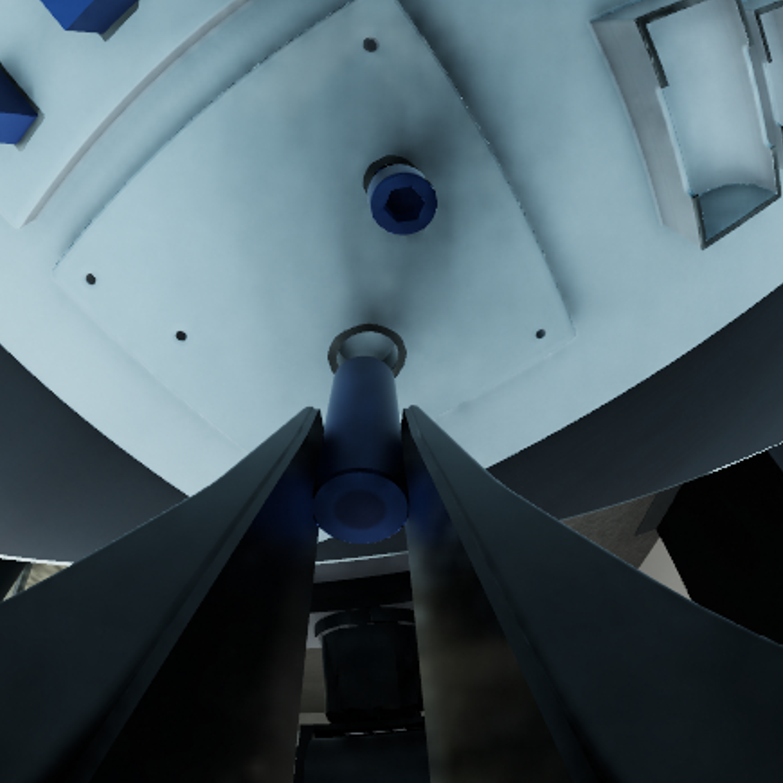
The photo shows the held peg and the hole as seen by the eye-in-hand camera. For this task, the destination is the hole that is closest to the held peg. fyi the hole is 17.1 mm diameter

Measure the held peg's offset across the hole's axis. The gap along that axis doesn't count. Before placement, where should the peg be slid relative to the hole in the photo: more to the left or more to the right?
It should be slid more to the right.
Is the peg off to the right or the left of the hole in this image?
The left
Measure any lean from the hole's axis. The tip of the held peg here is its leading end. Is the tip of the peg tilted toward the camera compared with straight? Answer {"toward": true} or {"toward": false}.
{"toward": false}
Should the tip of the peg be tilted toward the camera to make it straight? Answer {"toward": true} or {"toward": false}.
{"toward": true}
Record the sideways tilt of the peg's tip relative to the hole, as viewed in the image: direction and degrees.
Right, 3°
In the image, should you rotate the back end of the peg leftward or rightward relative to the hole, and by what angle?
Rightward, 3°
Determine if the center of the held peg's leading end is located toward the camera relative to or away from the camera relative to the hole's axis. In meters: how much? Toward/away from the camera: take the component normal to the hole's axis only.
Toward, 0.0004 m
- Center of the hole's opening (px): (367, 357)
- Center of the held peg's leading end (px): (364, 384)
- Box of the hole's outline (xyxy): [337, 332, 398, 381]
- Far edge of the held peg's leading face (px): (367, 412)
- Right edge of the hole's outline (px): (398, 353)
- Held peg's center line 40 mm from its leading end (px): (361, 475)
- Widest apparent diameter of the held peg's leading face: 62 px
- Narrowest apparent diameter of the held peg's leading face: 57 px
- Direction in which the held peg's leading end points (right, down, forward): [0.00, -0.34, 0.94]
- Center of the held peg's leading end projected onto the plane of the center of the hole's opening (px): (361, 357)
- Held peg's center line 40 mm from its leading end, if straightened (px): (378, 515)
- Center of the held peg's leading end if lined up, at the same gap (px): (371, 384)
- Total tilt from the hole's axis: 16 degrees
